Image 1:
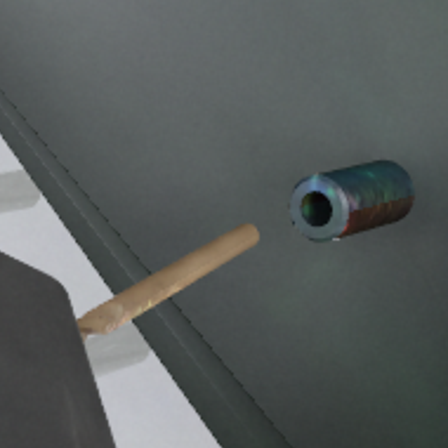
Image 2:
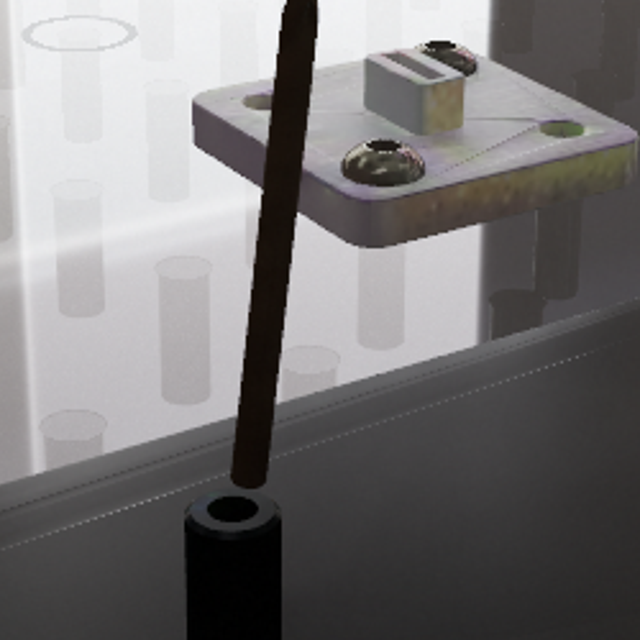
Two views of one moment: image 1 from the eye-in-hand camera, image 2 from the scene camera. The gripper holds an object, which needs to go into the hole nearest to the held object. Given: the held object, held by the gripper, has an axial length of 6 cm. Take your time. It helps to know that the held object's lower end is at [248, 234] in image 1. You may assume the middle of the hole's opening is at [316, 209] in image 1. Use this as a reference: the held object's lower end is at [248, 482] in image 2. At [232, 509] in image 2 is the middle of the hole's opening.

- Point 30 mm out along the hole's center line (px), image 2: [227, 82]
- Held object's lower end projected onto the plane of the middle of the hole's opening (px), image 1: [274, 227]
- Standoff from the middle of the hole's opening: 5 mm
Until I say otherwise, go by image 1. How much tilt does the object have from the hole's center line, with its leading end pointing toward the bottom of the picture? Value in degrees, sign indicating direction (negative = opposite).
-7
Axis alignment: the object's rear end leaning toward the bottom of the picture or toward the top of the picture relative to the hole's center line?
Down
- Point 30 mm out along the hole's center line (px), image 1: [138, 254]
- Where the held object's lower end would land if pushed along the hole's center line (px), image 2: [248, 548]
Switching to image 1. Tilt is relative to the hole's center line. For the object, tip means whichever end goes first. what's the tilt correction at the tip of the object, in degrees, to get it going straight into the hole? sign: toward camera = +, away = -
+6°
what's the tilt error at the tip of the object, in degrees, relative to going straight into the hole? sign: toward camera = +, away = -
-6°
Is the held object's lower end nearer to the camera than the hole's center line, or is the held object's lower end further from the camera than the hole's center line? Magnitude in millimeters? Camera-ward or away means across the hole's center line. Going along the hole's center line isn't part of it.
5 mm further
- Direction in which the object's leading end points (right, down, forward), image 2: [-0.13, 0.95, 0.28]
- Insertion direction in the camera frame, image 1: [0.59, -0.01, 0.81]
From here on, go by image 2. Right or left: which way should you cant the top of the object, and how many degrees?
Left, 6 degrees
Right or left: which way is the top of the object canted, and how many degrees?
Right, 6 degrees
